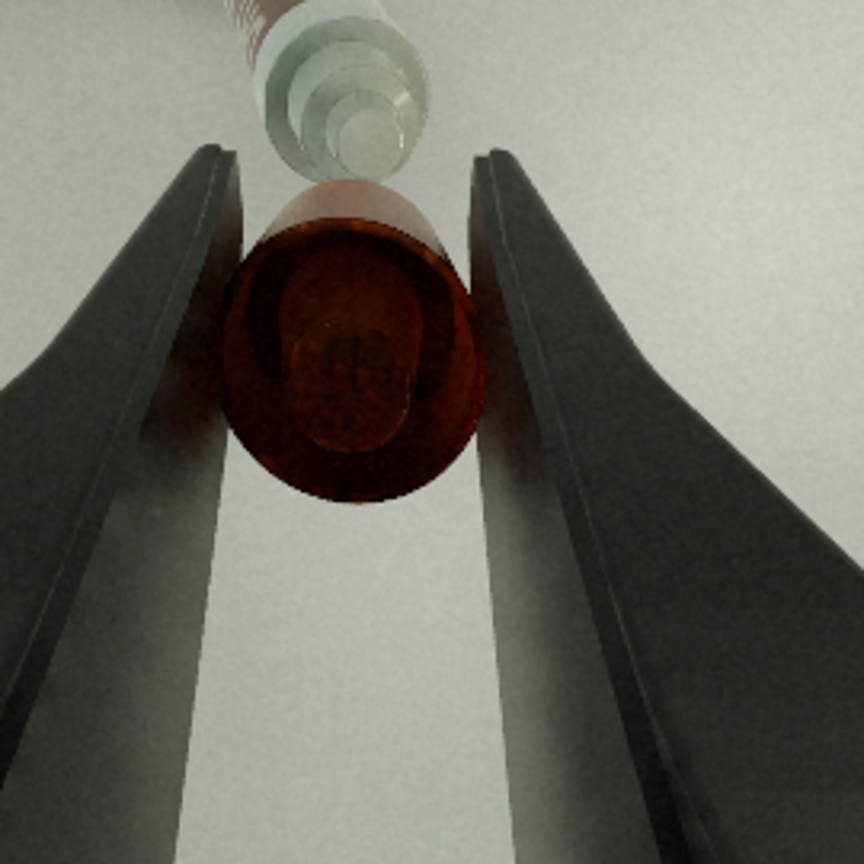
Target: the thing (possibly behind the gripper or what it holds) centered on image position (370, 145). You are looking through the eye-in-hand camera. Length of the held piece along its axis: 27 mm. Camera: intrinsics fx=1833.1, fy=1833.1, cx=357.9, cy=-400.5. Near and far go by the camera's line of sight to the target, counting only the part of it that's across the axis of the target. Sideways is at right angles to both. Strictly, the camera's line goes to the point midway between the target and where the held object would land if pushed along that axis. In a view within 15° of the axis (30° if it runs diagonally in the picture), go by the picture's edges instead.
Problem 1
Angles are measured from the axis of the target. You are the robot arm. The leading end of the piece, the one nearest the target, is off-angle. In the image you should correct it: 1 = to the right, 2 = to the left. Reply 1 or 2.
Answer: 2

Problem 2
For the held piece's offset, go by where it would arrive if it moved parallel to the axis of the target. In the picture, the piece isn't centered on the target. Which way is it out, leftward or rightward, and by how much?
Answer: Leftward, 6.5 mm

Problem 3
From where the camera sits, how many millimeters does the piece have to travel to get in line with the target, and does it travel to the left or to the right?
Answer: 6.5 mm, to the right

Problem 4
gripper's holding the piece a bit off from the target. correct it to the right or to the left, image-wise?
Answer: to the right

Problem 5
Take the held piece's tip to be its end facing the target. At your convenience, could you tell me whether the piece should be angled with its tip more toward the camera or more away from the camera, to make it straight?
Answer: Toward
